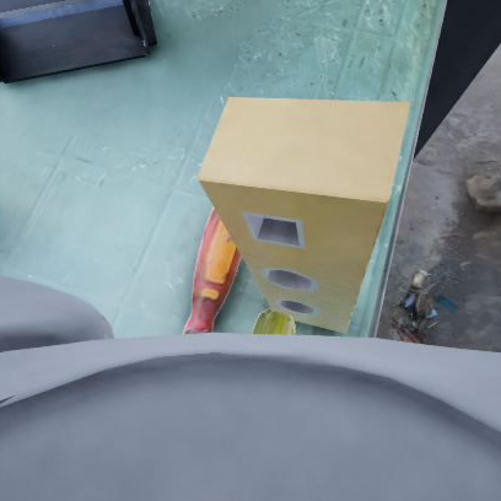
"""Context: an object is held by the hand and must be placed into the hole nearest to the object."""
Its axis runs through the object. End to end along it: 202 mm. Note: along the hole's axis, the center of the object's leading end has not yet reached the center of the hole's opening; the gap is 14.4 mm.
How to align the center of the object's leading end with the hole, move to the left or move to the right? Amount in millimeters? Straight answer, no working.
0.1 mm right
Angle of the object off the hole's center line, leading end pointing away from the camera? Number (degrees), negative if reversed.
+3
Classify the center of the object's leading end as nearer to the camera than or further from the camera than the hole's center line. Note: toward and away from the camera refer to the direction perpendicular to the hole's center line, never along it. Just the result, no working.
further
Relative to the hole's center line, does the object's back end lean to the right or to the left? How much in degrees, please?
1 degree left
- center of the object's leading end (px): (279, 314)
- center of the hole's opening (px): (289, 280)
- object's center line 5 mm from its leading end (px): (276, 324)
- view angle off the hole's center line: 72 degrees
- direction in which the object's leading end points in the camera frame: [0.31, -0.91, 0.28]
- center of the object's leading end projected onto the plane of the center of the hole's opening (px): (287, 286)
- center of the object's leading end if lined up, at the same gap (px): (280, 310)
